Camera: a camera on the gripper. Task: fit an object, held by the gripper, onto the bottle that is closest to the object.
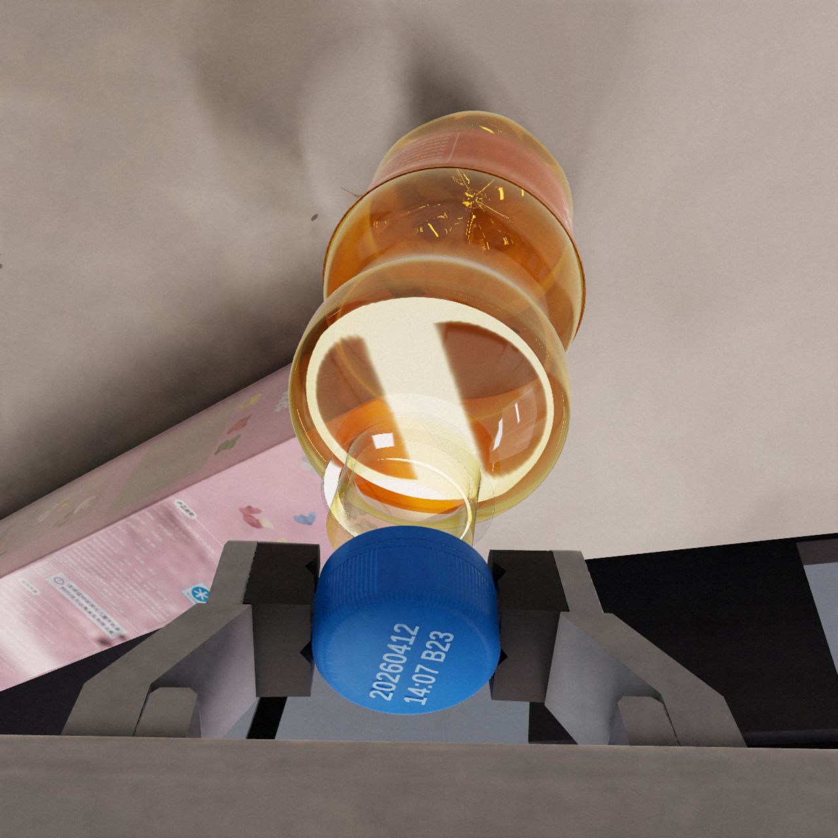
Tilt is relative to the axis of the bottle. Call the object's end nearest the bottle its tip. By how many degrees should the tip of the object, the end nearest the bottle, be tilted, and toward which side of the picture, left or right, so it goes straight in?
8° to the right

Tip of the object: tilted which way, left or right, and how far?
8° to the left

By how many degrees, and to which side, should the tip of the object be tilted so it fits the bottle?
8° to the right

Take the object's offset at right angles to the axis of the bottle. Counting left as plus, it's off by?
-3.0 mm

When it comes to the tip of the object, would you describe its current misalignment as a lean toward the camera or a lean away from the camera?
Away

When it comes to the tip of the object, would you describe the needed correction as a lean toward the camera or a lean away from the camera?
Toward
